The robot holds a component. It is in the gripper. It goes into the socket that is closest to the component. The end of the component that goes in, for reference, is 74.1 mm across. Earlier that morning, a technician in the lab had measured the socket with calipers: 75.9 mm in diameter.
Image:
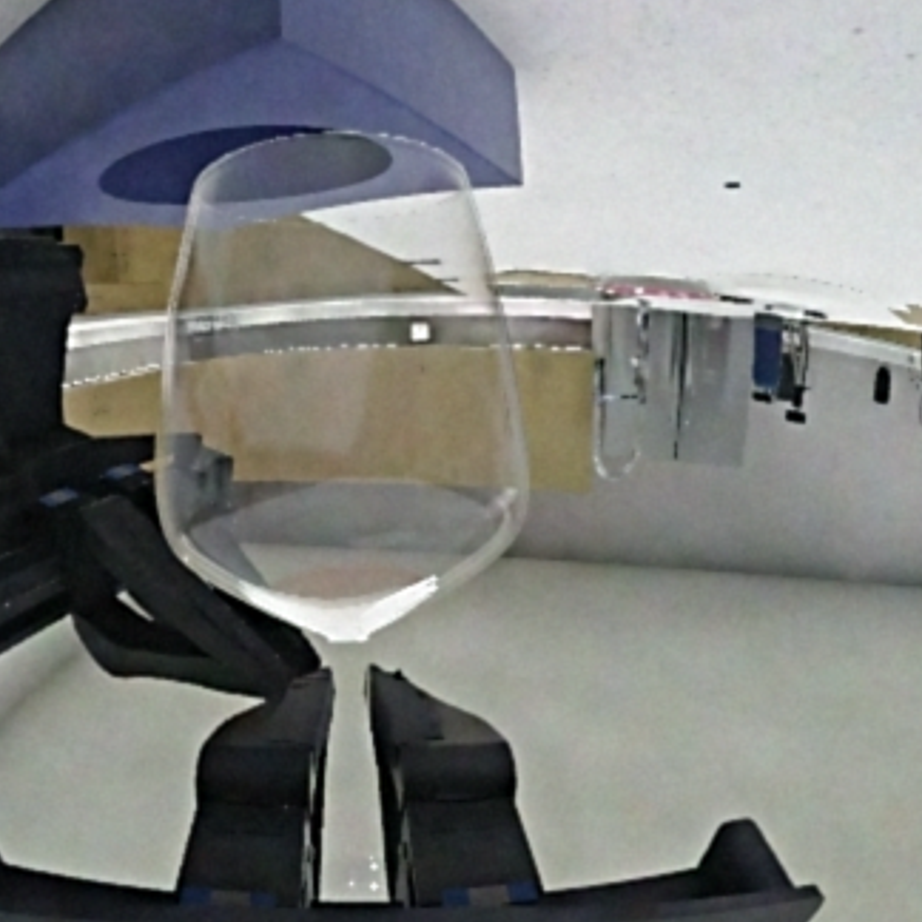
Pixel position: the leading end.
(329, 184)
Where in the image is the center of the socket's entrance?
(245, 172)
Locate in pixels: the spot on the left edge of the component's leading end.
(194, 194)
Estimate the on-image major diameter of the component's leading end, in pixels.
274
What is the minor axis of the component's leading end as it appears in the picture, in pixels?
90
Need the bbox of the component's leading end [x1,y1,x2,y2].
[192, 129, 467, 220]
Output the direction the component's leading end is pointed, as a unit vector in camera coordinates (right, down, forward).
[-0.05, -0.95, -0.31]
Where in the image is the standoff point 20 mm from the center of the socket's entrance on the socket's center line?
(249, 243)
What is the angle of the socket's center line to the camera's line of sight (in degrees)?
75
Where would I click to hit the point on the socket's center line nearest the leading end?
(247, 204)
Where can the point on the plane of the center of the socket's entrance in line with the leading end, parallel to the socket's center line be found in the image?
(328, 148)
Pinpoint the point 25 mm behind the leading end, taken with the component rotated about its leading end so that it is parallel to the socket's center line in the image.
(335, 284)
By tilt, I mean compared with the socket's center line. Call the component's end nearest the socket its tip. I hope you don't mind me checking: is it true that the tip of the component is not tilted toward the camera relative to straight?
Yes
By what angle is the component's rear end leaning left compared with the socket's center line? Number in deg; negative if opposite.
+1
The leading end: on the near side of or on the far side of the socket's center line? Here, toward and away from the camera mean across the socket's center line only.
near side
